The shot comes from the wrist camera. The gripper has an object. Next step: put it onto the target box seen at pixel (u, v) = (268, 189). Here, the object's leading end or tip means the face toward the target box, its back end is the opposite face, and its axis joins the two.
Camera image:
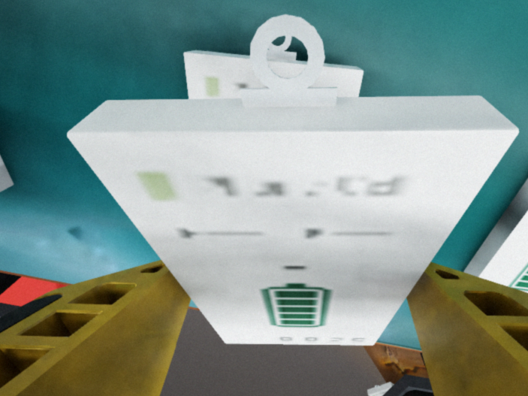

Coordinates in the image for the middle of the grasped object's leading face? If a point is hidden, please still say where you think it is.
(296, 257)
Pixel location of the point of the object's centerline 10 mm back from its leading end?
(296, 284)
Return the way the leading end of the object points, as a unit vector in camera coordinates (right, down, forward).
[0.02, -0.68, 0.74]
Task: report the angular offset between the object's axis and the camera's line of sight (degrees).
61°
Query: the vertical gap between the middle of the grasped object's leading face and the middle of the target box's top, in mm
48.5 mm
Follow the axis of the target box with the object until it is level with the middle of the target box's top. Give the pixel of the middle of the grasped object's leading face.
(298, 189)
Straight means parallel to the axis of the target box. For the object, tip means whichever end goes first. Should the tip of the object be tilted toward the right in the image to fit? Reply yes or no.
yes
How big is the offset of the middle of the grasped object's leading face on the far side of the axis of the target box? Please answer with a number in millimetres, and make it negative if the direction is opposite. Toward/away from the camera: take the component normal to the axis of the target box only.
-2.8
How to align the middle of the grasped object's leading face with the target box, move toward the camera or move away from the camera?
Away
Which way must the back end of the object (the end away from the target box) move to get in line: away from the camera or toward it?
Toward it
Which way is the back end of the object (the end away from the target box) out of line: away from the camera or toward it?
Away from the camera
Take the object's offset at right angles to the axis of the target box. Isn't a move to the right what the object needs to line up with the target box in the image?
No
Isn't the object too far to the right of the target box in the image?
Yes
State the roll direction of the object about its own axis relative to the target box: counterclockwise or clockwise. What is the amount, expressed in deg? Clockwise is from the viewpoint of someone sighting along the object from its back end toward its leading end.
Counterclockwise, 6°
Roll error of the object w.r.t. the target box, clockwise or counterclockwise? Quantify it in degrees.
Counterclockwise, 6°
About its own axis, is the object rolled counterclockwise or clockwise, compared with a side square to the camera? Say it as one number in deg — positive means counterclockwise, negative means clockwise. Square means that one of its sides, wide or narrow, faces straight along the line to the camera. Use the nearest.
+2
